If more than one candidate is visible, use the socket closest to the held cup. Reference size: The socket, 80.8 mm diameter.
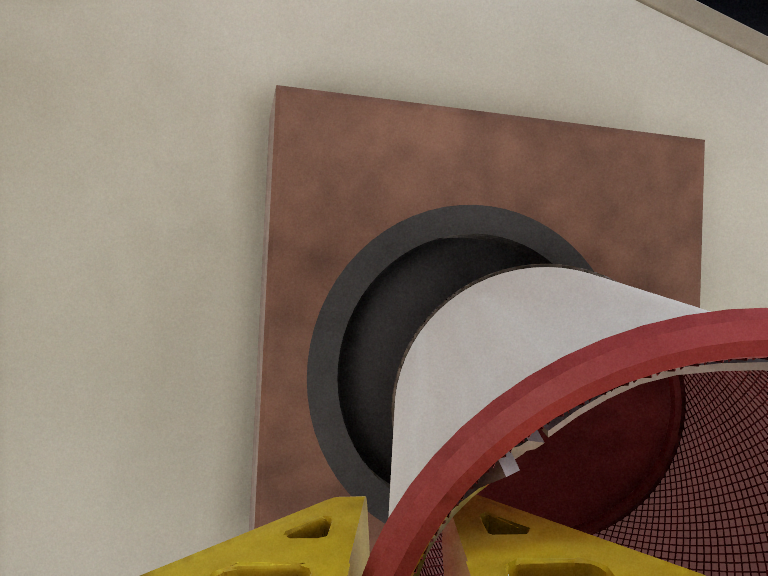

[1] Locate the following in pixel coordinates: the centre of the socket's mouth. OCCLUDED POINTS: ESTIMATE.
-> (476, 373)
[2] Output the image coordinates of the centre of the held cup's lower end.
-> (537, 408)
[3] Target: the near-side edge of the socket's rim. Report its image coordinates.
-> (345, 329)
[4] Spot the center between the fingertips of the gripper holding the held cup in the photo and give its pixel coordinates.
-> (405, 524)
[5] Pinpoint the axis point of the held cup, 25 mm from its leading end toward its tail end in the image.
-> (563, 445)
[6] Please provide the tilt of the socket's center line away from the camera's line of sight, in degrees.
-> 24
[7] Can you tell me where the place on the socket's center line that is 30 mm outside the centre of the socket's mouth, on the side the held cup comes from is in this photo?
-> (524, 388)
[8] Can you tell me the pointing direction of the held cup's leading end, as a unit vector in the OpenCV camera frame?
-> [0.01, -0.16, 0.99]
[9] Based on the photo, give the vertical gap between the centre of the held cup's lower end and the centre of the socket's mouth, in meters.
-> 0.0122
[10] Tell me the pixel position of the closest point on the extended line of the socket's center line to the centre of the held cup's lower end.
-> (493, 379)
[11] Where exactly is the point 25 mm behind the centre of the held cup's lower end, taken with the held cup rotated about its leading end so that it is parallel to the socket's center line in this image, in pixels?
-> (589, 427)
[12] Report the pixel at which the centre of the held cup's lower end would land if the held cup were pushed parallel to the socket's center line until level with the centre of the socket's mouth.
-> (517, 401)
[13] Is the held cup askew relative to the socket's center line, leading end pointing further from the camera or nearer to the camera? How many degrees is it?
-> 10° further
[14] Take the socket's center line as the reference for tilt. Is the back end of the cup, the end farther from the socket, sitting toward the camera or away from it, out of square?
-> Toward the camera
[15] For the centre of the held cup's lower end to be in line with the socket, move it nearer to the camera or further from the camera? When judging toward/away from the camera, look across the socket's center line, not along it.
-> nearer
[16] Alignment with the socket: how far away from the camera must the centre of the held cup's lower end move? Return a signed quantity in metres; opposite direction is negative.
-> -0.0150
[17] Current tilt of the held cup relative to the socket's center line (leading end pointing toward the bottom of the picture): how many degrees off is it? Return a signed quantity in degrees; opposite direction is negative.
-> -14
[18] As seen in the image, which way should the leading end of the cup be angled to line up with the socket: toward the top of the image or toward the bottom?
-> bottom
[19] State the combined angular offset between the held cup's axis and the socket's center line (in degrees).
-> 17
